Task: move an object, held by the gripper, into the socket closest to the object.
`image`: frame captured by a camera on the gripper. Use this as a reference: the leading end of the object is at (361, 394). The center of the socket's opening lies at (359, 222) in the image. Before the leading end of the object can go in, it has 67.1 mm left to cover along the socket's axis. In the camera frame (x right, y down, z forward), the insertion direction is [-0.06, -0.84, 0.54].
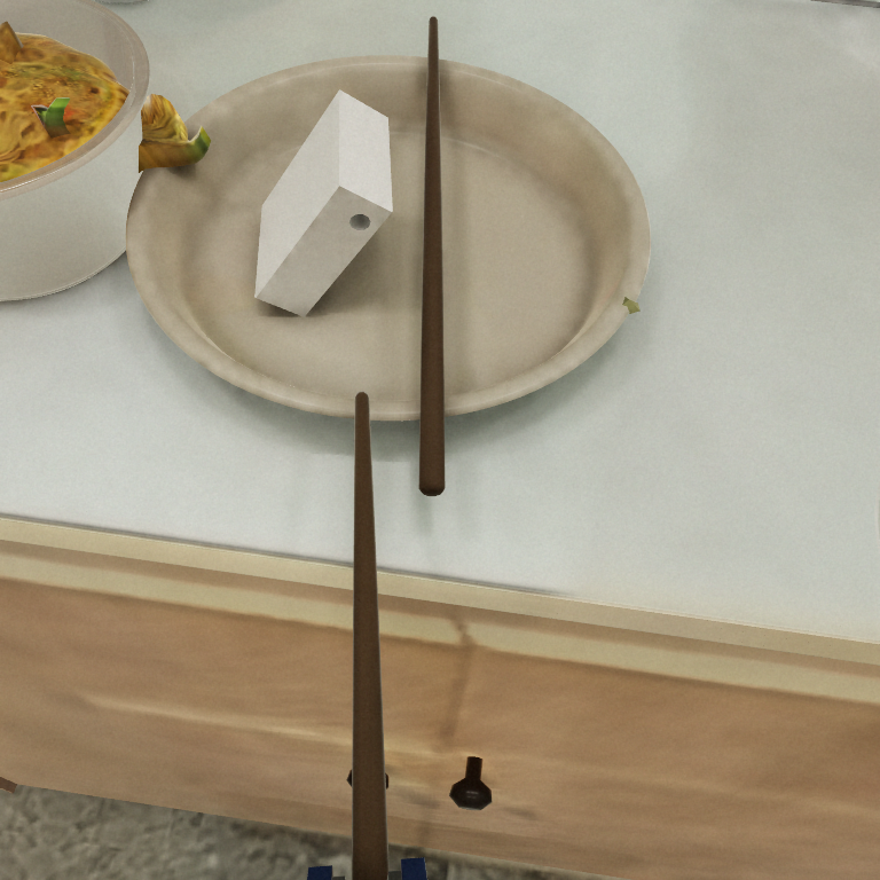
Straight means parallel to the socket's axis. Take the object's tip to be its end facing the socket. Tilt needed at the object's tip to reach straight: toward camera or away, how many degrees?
Toward, 12°
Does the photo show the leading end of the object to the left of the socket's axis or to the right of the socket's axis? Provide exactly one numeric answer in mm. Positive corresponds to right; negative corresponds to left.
-0.2
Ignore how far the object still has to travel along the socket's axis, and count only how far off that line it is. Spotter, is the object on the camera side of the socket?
No
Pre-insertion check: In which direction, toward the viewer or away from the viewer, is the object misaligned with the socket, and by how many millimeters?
Away from the viewer, 4.8 mm
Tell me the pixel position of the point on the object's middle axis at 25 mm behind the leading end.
(363, 456)
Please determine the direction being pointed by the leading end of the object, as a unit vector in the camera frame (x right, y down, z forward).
[-0.08, -0.71, 0.70]
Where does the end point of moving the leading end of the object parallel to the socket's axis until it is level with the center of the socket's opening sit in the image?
(359, 233)
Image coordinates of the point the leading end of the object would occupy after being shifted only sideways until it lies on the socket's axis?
(362, 384)
